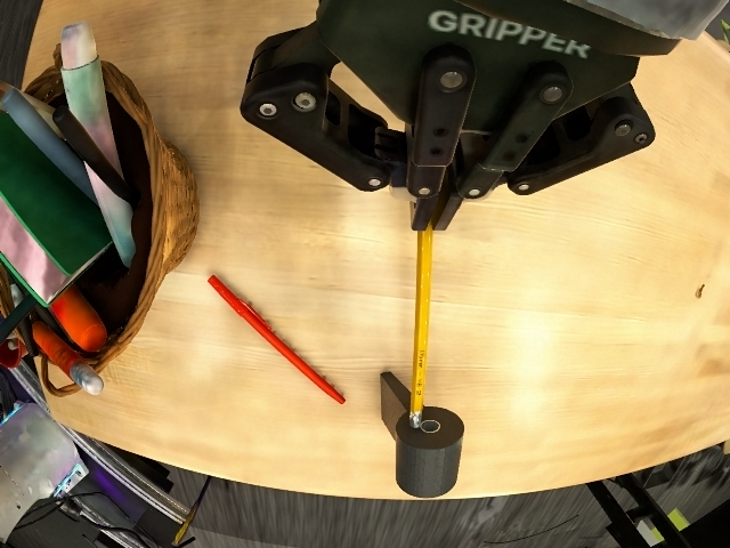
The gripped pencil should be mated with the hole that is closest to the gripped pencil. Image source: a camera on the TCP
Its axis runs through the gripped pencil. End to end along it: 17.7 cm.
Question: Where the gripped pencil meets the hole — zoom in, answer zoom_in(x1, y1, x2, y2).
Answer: zoom_in(360, 340, 480, 460)
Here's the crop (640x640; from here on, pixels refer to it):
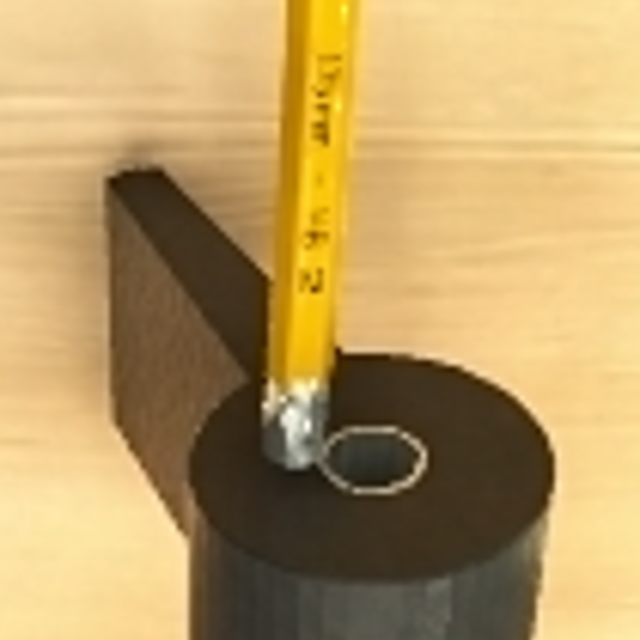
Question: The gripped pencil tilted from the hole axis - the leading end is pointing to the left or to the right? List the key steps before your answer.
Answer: Leading end at [293, 446]
50 mm back along its center line: [317, 111]
If it were straight, that would be at [302, 96]
The difference has a component of 16.1 px to the right
At about 9.12 px/mm, that's 16.1 / 9.12 = 1.8 mm
Its tail end leans asin(1.8 / 50) = 2° that way, so its leading end points to the left
So: left
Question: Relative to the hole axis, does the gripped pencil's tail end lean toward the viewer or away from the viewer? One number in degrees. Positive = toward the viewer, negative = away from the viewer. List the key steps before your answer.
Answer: Leading end at [293, 446]
50 mm back along its center line: [317, 111]
If it were straight, that would be at [302, 96]
The difference has a component of 14.0 px toward the viewer
At about 4.38 px/mm, that's 14.0 / 4.38 = 3.2 mm
Its tail end leans asin(3.2 / 50) = 4° that way, so its leading end points away from the viewer
So: 4
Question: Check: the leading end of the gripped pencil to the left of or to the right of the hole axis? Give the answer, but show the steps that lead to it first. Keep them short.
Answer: Leading end at [293, 446], hole at [372, 458]
Gap along the axis ≈ 1.8 mm
Pushed straight in, it lands at [293, 457]
Its miss has a component of 78.8 px to the left
Scale that way ≈ 8.11 px/mm
Offset = 78.8 / 8.11 = 9.7 mm
So: left
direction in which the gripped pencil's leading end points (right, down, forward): [0.02, 0.95, 0.32]
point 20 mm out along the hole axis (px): [379, 330]
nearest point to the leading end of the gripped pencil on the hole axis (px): [372, 447]
